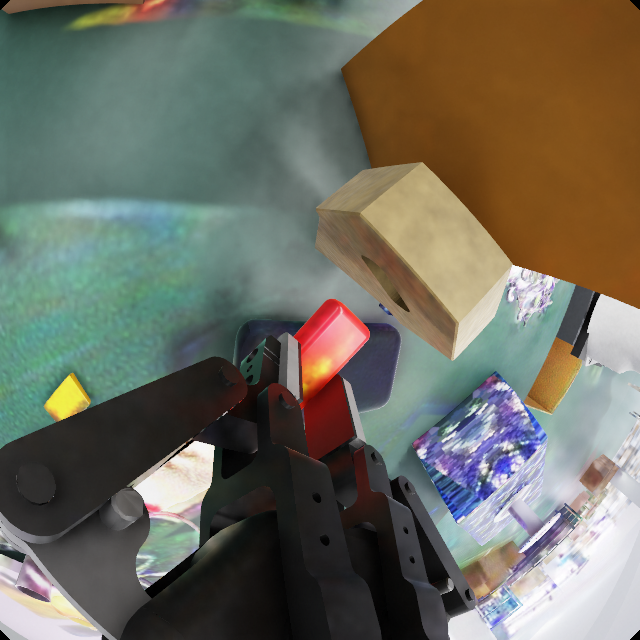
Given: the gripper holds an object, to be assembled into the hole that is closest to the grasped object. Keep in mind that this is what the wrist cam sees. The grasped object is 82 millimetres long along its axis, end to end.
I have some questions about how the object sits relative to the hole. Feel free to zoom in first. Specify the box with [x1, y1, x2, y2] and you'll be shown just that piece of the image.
[230, 210, 440, 420]
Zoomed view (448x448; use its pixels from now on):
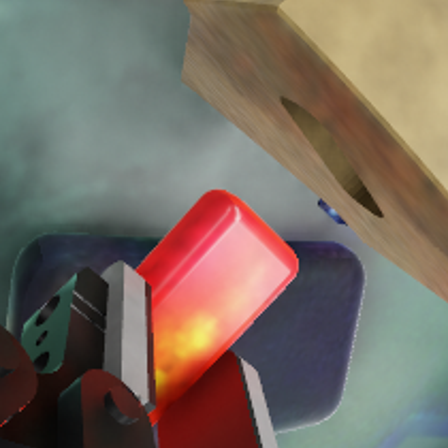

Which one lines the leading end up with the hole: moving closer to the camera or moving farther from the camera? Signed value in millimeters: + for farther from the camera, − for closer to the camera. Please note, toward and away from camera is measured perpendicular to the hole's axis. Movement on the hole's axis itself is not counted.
-3.8

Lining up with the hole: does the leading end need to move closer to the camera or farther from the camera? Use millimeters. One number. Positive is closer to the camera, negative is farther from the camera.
3.8

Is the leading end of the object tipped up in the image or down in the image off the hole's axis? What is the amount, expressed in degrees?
up, 5°

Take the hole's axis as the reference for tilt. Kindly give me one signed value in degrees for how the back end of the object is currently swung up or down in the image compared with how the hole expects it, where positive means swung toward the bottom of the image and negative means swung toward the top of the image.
+5°

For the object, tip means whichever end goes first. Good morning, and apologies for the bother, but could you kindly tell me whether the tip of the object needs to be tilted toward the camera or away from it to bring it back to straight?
Away

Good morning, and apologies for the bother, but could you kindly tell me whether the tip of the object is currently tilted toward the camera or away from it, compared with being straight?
Toward

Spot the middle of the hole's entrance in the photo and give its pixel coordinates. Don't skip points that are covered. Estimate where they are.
[333, 158]

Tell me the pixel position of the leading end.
[264, 222]

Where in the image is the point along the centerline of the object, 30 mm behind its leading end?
[160, 335]

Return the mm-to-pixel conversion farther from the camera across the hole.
1.2

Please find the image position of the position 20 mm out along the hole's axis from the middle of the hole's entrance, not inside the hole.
[256, 229]

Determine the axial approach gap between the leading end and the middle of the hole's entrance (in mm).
17.6 mm

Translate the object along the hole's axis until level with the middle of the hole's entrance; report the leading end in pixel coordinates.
[330, 161]

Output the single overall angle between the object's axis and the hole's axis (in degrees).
6°

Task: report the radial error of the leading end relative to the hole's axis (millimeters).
3.8 mm
